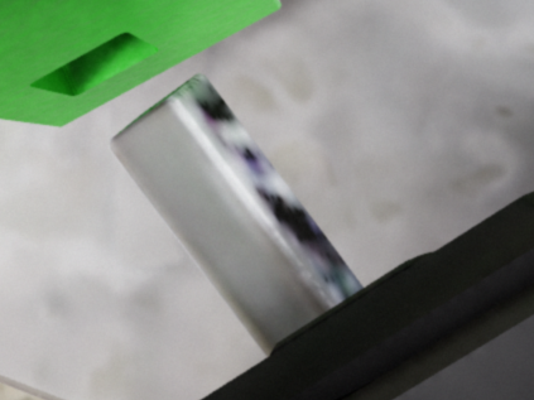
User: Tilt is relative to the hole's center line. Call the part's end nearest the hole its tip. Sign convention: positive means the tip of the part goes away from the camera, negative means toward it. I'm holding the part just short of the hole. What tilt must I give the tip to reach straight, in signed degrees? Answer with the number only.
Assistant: 14

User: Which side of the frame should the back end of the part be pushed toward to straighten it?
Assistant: Left

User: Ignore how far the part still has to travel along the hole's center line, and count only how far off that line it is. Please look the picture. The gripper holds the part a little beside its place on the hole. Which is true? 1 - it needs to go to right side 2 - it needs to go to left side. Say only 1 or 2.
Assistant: 2

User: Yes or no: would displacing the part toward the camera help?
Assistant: Yes

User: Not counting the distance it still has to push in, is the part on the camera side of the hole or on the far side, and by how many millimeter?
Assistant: On the far side, 4.8 mm.

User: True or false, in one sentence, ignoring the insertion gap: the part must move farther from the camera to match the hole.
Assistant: False, it must not move farther from the camera.
